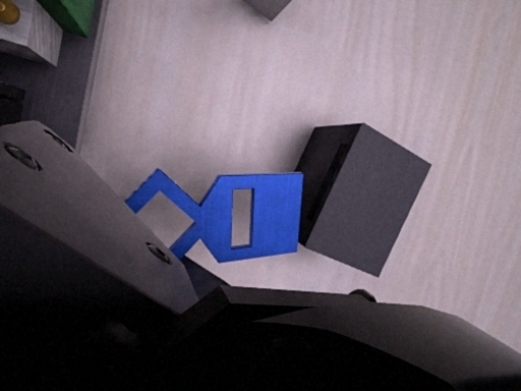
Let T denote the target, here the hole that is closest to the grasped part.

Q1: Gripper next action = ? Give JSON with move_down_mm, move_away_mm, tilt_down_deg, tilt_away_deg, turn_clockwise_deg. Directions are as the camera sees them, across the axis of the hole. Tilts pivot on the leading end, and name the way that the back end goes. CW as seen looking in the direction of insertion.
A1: {"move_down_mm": -17.2, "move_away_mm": 8.1, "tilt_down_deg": -24, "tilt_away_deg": 9, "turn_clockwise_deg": -2}

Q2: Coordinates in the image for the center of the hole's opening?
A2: (326, 181)

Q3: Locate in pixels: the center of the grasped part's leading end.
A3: (298, 213)

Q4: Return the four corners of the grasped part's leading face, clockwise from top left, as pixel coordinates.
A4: (299, 172), (303, 173), (297, 252), (294, 249)

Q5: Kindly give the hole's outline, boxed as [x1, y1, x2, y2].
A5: [305, 143, 348, 221]

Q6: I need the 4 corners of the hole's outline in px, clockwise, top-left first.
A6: (340, 143), (348, 144), (312, 221), (305, 218)

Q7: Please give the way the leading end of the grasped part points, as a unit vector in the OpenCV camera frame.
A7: [0.91, -0.05, 0.41]

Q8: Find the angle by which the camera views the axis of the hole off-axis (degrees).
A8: 61 degrees

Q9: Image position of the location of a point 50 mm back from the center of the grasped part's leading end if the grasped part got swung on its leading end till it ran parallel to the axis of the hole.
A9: (186, 162)

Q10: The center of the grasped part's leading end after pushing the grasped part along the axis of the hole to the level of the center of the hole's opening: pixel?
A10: (317, 221)
